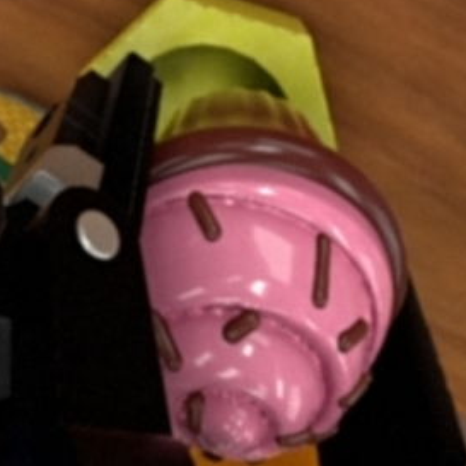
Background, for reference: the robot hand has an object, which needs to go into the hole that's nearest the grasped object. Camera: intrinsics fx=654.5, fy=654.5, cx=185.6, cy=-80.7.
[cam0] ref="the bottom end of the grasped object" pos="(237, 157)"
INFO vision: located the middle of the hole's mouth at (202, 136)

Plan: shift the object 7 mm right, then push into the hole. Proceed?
No. That move goes the wrong way. Swing the object's rear end 18° toward the camera, pivoting on its leading end. Move the object 7 mm left. Then push it straight in.
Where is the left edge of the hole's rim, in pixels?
(110, 131)
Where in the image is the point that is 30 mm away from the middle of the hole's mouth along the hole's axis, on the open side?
(196, 198)
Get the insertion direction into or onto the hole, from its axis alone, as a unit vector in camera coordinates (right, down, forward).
[0.06, -0.02, 1.00]
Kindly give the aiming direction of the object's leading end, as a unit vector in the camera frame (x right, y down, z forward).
[0.06, -0.33, 0.94]
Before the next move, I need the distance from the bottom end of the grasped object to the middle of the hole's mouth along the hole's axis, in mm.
13 mm
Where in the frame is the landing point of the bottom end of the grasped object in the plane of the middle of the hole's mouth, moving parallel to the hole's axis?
(236, 134)
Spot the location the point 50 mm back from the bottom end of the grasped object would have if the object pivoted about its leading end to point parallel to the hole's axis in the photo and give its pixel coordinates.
(243, 318)
